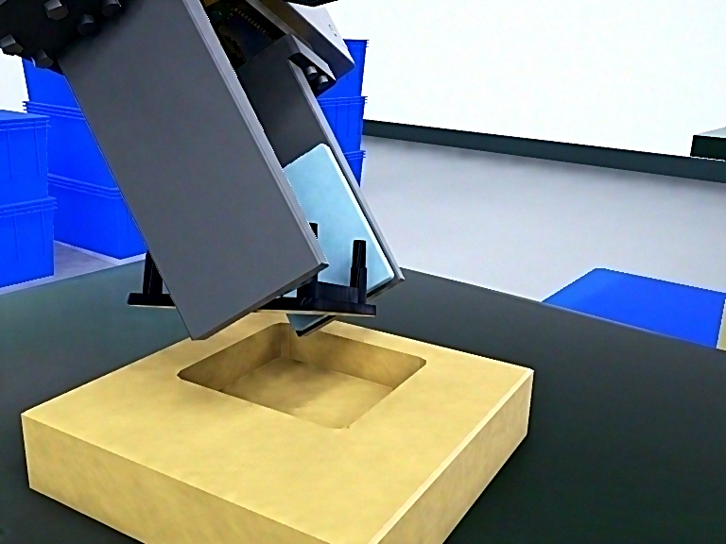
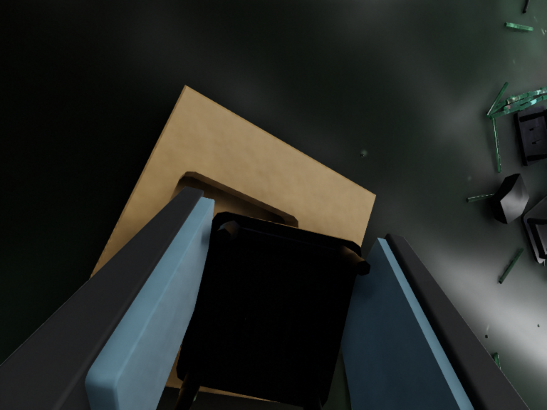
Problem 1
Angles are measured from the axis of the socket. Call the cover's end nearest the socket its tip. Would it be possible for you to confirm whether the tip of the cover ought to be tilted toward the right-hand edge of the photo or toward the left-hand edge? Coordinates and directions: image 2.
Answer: It ought to be tilted toward the left-hand edge.

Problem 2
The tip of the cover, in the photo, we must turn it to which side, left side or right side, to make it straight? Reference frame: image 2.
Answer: left

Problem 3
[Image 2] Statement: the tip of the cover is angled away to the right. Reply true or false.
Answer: true

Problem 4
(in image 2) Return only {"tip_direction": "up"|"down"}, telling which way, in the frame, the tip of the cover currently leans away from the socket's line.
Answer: {"tip_direction": "up"}

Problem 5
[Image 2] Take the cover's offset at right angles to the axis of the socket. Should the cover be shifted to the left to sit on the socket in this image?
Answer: Yes

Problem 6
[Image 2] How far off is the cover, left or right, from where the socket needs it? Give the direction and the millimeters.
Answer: 9 mm right

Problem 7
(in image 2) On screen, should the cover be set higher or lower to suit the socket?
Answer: higher

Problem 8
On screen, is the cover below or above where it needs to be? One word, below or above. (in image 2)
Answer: below

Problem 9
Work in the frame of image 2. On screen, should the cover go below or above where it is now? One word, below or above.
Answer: above

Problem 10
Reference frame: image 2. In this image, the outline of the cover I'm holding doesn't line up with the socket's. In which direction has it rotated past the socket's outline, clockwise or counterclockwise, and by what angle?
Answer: Counterclockwise, 9°.
